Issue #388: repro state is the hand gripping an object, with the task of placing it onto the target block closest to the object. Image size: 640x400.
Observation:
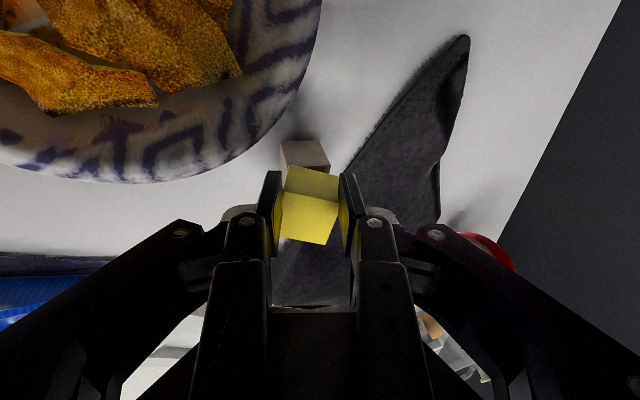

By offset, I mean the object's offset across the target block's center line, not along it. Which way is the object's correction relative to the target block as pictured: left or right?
Right
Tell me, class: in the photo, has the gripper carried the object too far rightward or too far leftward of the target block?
It has carried it too far leftward.
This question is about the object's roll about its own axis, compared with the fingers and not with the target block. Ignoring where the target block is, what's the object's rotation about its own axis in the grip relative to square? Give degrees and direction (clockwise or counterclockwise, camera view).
15° clockwise
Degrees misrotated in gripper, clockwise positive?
+15°
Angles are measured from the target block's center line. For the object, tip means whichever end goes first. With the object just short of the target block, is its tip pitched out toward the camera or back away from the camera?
Back away from the camera
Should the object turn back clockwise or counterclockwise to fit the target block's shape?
counterclockwise
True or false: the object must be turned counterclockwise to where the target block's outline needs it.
True
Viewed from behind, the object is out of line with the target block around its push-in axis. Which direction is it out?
Clockwise
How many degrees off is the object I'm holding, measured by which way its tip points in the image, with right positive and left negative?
11°
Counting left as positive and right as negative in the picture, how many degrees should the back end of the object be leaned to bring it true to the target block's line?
-11°
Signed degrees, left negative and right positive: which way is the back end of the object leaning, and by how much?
-11°
